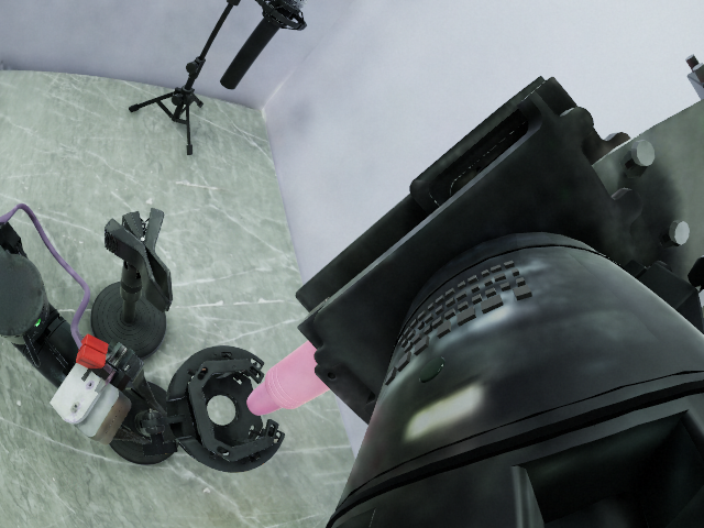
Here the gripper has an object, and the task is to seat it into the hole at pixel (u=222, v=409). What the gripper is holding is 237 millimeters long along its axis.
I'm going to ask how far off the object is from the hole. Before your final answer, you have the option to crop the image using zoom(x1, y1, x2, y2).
zoom(180, 320, 340, 480)
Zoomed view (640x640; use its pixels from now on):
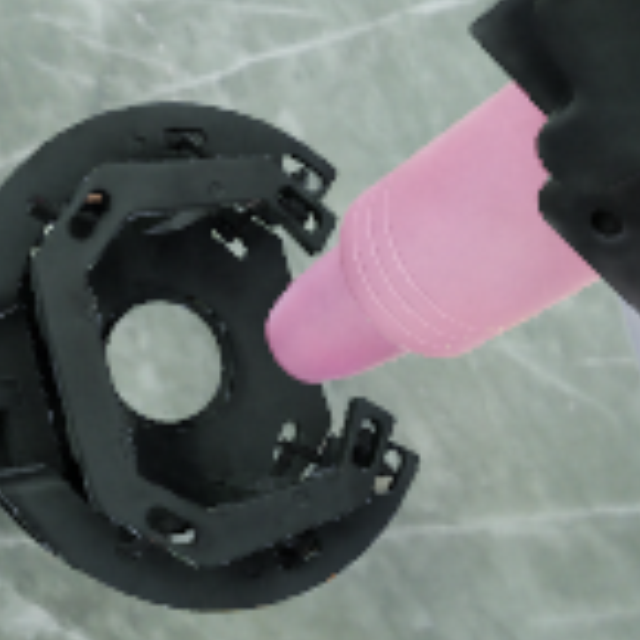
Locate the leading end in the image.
(300, 342)
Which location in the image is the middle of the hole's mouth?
(167, 360)
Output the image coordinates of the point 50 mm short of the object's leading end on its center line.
(468, 238)
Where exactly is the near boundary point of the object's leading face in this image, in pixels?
(264, 345)
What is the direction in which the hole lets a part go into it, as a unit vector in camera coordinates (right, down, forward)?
[-0.63, 0.43, 0.65]
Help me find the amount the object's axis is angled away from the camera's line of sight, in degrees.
40.1°
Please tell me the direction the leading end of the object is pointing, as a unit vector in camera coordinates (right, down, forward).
[-0.72, 0.60, 0.35]
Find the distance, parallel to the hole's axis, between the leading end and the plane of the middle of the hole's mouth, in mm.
Unclear at this size: roughly 50 to 81 mm. A closer look would settle it.
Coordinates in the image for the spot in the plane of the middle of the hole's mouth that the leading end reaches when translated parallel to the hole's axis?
(204, 356)
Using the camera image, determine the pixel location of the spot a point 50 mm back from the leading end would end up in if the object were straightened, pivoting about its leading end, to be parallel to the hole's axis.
(425, 322)
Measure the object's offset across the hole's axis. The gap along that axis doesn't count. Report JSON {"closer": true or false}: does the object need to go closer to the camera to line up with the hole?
{"closer": true}
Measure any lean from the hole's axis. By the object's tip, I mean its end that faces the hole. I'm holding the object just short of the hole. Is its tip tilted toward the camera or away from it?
Toward the camera.
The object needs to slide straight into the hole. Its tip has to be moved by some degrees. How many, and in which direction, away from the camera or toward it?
15.0 degrees, away from the camera.
